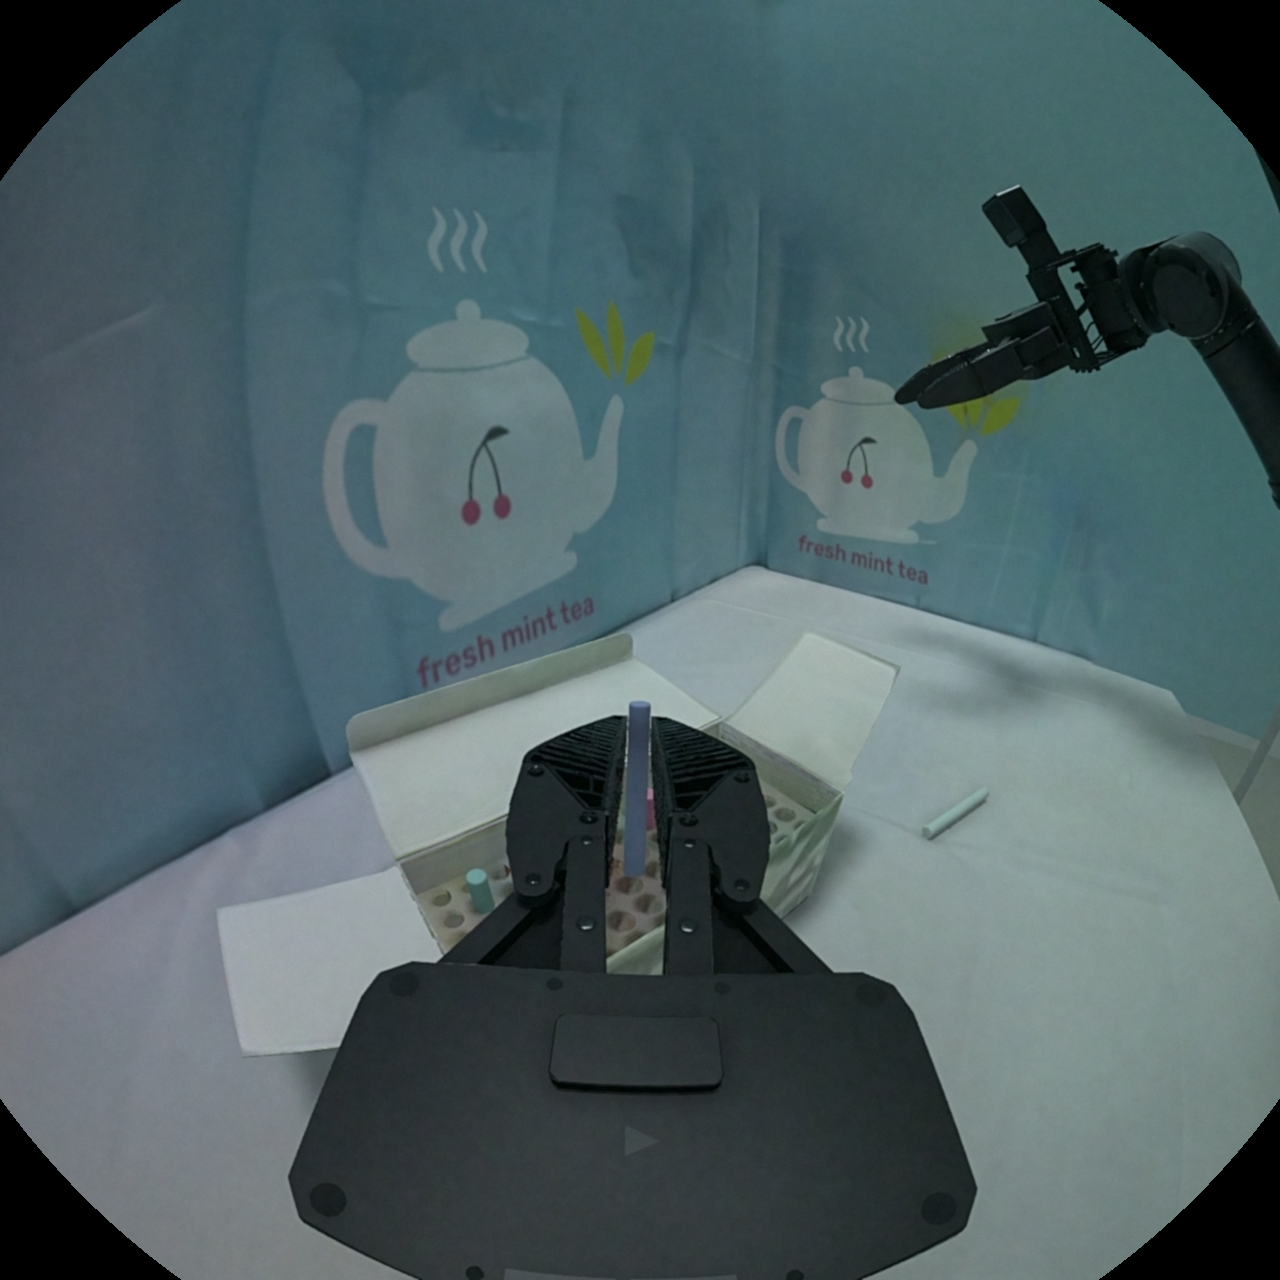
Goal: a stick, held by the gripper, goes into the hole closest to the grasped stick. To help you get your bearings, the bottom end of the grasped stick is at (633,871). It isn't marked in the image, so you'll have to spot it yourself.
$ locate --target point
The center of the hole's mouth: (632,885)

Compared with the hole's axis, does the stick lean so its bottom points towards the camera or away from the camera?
towards
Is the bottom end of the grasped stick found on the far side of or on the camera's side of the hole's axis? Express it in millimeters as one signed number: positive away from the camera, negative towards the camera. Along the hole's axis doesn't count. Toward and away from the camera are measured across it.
+3.8
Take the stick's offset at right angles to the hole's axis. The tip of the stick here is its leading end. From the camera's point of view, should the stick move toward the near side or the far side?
Toward the near side.
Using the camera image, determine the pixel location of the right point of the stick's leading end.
(644,871)
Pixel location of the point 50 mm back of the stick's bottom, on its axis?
(638,757)
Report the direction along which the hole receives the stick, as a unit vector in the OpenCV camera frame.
[-0.02, 0.90, 0.43]
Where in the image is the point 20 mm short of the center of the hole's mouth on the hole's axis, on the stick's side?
(633,853)
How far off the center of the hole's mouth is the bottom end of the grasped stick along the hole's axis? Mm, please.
4.5 mm
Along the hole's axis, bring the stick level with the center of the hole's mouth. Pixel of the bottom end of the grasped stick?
(633,878)
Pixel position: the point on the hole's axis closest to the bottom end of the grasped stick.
(633,878)
